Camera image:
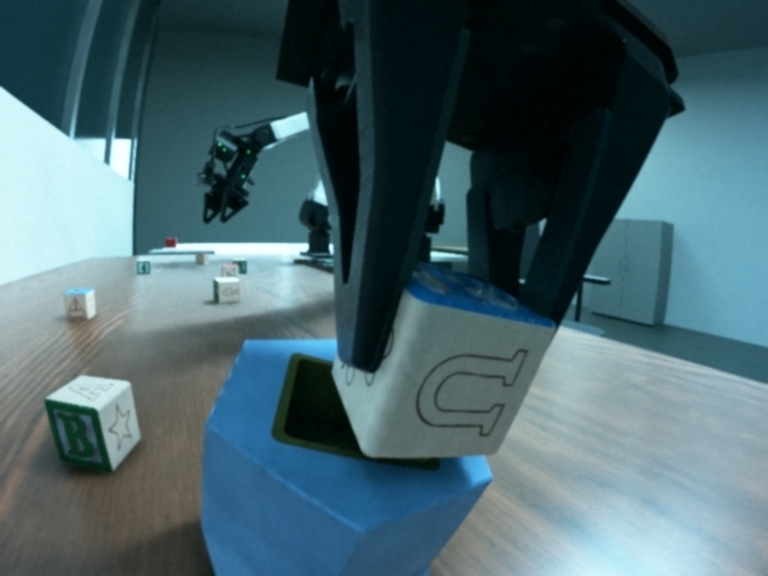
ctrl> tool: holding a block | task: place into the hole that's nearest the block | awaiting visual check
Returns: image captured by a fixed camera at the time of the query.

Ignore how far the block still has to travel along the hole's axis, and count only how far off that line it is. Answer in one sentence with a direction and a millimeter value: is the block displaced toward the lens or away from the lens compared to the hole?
It is displaced 3.9 mm toward the lens.

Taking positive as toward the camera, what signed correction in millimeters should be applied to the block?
-3.9 mm

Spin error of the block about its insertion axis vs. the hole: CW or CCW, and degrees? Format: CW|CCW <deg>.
CCW 12

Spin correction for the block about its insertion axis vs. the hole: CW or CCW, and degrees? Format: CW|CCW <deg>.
CW 12

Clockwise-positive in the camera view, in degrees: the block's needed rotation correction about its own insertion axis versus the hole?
12°

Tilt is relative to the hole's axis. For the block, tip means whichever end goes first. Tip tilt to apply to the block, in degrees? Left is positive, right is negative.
+2°

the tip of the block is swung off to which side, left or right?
right

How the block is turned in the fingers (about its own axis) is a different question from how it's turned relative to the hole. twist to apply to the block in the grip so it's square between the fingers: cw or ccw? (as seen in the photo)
cw

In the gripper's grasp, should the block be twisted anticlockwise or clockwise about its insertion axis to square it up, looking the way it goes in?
Clockwise

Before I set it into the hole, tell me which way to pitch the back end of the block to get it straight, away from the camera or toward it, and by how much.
Toward the camera by 4°

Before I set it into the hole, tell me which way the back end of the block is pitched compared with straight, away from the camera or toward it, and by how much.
Away from the camera by 4°

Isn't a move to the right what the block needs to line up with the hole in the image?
No

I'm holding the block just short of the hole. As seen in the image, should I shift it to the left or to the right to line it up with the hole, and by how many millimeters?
To the left, 11.7 mm
